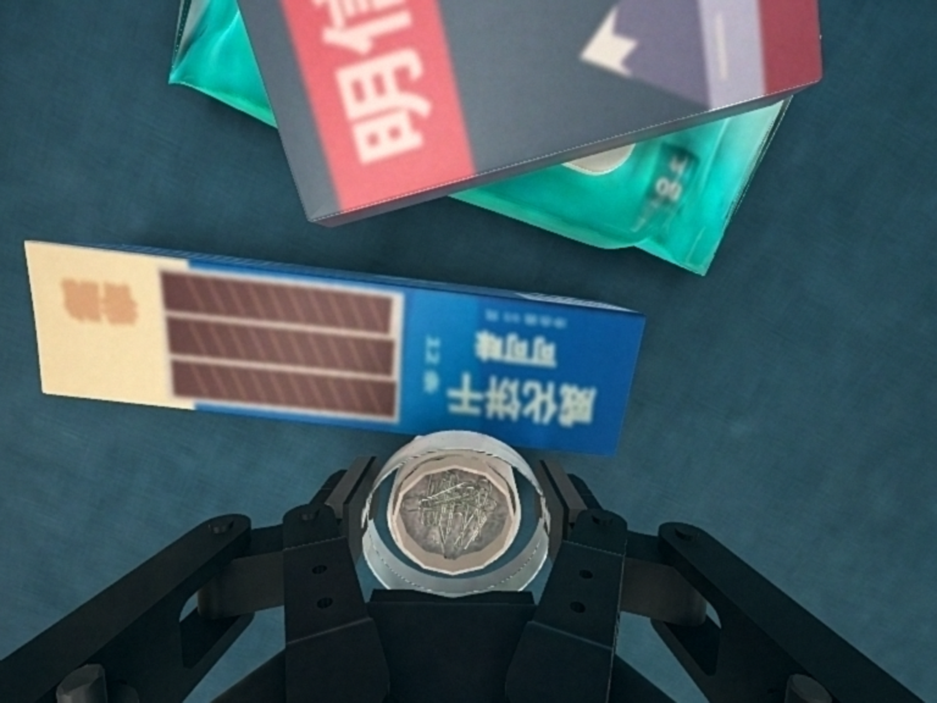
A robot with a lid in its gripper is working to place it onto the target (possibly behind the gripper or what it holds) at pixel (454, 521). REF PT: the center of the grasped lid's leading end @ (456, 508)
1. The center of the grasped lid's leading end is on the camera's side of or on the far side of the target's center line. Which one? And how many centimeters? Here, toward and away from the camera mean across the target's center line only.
Camera's side, 2.4 cm

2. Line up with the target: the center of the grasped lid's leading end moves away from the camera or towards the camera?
Away

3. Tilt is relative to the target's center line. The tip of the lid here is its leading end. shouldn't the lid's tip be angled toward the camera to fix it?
no

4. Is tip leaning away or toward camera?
toward
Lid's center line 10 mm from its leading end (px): (456, 528)
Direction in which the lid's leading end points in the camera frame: [-0.02, -0.25, 0.97]
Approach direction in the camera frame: [-0.03, -0.22, 0.98]
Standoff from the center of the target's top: 2.7 cm
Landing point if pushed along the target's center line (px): (456, 469)
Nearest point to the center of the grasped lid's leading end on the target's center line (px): (453, 569)
